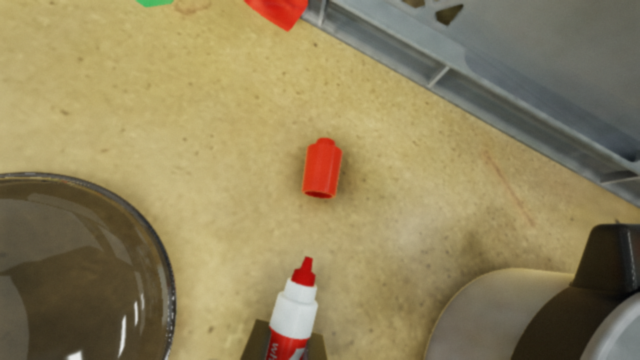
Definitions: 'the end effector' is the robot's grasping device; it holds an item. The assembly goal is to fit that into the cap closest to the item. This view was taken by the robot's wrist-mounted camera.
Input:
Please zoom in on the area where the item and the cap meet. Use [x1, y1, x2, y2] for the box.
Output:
[220, 130, 450, 360]
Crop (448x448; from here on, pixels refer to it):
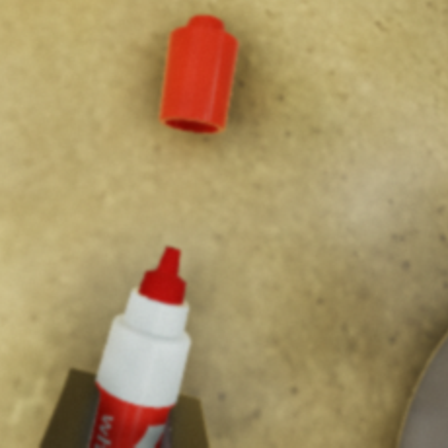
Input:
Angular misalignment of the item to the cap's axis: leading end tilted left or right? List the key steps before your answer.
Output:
Leading end at (173, 248)
30 mm back along its center line: (132, 403)
If it were straight, that would be at (150, 407)
The difference has a component of 18.5 px left
At about 5.08 px/mm, that's 18.5 / 5.08 = 3.6 mm
Its tail end leans asin(3.6 / 30) = 7° that way, so its leading end points right
Answer: right
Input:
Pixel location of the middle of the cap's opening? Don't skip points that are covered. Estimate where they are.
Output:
(191, 126)
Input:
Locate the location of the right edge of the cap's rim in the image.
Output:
(218, 130)
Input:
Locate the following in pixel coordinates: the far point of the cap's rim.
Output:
(191, 131)
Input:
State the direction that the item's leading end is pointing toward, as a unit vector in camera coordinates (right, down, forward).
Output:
[0.26, -0.93, 0.25]
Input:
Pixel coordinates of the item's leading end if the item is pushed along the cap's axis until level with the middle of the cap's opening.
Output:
(192, 120)
